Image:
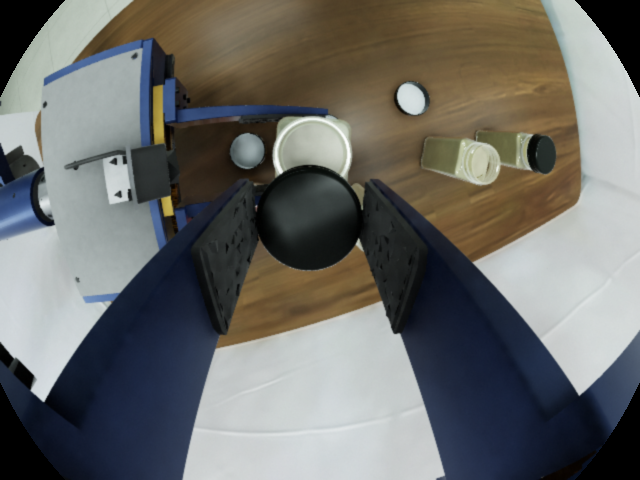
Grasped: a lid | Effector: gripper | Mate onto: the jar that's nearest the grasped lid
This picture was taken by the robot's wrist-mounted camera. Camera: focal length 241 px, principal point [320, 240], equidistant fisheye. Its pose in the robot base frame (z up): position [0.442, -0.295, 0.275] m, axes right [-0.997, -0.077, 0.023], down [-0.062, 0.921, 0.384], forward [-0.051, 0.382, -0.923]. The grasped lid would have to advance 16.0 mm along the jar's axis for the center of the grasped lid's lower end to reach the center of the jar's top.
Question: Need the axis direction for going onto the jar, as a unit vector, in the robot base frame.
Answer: [0.00, 0.00, -1.00]

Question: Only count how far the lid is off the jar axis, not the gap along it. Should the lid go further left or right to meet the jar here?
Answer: right

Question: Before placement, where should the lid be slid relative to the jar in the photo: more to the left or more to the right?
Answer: It should be slid more to the right.

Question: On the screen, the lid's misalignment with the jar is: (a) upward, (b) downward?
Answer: (b) downward

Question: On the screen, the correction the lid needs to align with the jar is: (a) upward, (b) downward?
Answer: (a) upward

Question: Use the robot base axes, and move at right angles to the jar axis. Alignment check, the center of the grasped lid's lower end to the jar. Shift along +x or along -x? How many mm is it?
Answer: 1 mm +x

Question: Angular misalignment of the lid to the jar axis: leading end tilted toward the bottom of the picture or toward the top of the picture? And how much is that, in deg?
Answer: 5° down
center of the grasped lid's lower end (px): [309, 215]
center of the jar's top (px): [312, 155]
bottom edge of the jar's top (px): [312, 193]
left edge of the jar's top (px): [273, 156]
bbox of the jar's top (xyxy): [273, 117, 351, 193]
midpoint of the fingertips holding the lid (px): [309, 211]
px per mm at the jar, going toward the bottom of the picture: 2.2
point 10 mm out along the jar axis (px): [312, 156]
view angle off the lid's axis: 12°
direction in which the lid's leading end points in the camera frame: [-0.03, -0.30, 0.95]
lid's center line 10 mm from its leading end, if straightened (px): [309, 222]
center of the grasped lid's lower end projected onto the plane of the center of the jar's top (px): [310, 205]
